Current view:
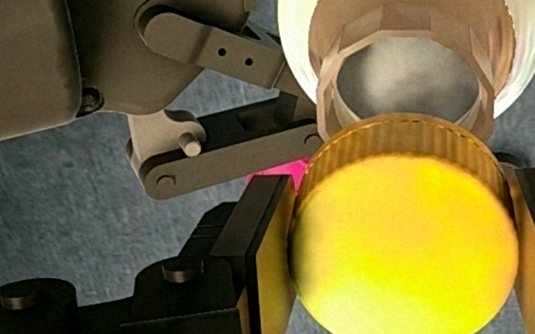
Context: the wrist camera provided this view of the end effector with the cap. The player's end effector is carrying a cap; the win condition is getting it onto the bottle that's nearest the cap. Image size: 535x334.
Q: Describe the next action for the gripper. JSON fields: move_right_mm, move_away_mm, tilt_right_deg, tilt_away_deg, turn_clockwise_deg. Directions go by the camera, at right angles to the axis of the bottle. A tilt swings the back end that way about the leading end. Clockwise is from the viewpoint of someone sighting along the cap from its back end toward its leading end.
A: {"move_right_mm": -0.5, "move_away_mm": -15.1, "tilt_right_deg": 0, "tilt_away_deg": 5, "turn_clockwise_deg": 0}
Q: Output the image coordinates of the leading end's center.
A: (404,210)
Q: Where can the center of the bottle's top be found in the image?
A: (405,112)
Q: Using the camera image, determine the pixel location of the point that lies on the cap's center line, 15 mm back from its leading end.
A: (402,255)
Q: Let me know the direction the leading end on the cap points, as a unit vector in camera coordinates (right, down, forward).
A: [0.01, -0.35, 0.94]
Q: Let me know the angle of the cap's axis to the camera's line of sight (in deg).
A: 29°
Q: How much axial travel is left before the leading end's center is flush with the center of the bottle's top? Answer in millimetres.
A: 9.9 mm
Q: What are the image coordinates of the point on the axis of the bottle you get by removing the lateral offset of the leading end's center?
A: (404,138)
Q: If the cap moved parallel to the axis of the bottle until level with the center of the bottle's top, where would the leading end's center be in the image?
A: (405,181)
